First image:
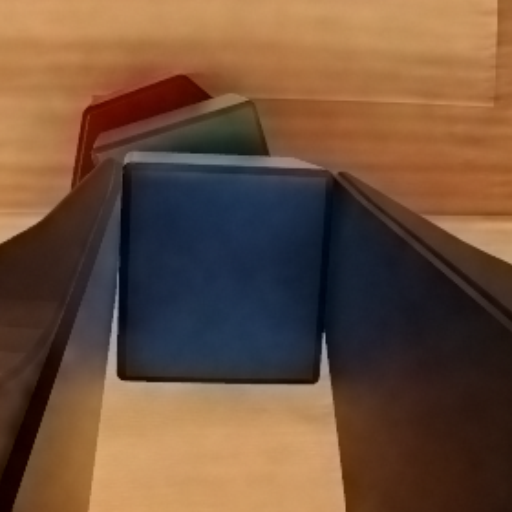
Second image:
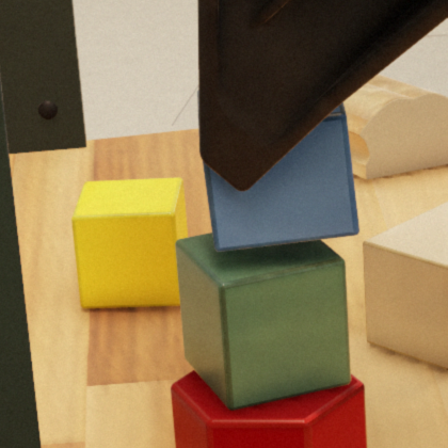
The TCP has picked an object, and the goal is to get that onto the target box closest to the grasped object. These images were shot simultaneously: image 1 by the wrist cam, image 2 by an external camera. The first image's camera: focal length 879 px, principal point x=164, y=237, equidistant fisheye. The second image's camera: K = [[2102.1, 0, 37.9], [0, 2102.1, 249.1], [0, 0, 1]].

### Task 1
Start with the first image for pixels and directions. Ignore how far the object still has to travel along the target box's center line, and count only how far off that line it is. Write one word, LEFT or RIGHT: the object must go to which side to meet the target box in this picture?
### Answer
LEFT

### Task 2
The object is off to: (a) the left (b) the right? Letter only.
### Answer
b

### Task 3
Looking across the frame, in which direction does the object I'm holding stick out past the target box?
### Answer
To the right.

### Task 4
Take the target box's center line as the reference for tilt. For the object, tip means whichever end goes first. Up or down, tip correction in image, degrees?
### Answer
Up 3°

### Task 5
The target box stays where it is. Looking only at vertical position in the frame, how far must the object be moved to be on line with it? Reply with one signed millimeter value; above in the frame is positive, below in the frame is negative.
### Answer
+6.1 mm

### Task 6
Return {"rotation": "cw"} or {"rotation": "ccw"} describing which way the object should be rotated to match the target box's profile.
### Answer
{"rotation": "ccw"}

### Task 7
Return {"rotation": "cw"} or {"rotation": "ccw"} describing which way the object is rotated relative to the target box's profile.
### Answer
{"rotation": "cw"}

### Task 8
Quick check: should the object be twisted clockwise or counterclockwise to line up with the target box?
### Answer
counterclockwise
